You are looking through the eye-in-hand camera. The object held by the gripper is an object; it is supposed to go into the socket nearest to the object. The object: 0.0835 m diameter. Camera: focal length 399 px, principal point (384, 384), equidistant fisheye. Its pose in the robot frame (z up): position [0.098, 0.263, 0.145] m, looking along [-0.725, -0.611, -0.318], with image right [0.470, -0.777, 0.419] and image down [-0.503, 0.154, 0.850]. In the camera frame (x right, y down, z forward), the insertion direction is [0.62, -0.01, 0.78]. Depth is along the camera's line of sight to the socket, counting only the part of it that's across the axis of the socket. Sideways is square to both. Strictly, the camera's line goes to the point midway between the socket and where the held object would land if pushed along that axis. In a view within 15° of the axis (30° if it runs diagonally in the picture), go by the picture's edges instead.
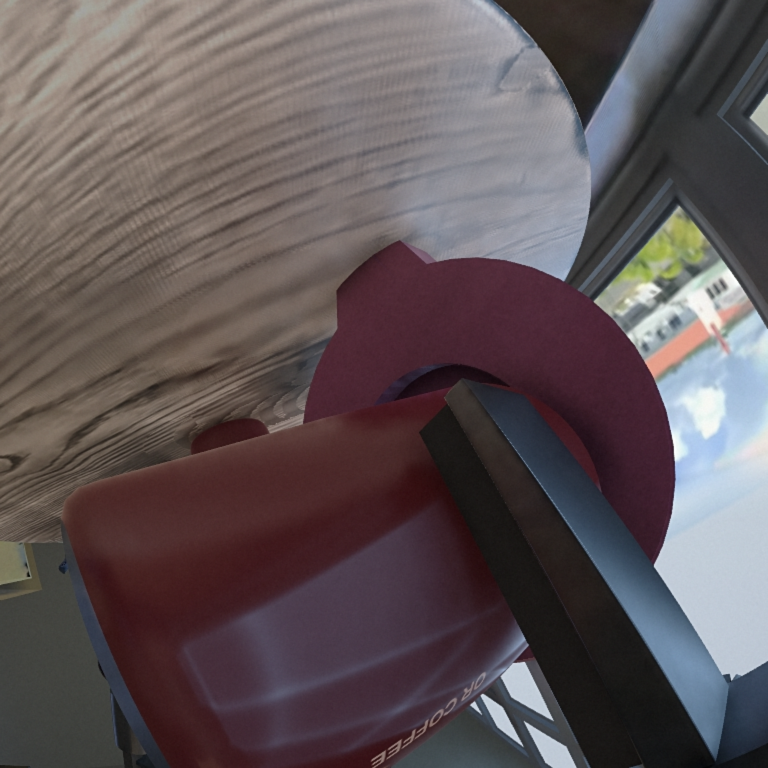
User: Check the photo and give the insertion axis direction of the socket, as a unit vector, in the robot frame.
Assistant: [-0.27, -0.96, 0.00]
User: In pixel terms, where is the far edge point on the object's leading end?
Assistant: (393, 546)
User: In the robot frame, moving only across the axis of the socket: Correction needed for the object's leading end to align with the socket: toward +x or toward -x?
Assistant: -x
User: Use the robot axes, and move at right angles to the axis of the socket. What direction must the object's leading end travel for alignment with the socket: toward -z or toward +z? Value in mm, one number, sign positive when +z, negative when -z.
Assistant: -15
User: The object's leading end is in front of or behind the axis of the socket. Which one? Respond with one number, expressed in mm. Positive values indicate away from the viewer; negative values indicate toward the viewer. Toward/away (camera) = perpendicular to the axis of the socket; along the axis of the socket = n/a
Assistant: -15
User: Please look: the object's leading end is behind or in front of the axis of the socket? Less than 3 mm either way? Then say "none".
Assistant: In front
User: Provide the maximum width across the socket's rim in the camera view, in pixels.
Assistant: 224
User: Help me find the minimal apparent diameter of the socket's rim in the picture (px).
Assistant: 193
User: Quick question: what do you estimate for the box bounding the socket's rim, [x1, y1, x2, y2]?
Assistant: [358, 363, 555, 583]
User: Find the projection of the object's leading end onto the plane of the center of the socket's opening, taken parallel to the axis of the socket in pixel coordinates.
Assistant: (493, 498)
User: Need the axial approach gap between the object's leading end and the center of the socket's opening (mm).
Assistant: 13
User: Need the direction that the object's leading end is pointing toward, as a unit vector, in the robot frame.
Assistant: [-0.26, -0.97, -0.01]
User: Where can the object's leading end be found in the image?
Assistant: (477, 509)
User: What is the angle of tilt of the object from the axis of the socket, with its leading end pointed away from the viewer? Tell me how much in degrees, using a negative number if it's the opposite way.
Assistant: -0.6
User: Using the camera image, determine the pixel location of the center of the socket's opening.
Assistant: (444, 479)
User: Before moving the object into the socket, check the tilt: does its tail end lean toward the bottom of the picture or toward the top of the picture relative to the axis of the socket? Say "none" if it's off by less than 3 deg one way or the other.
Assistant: none
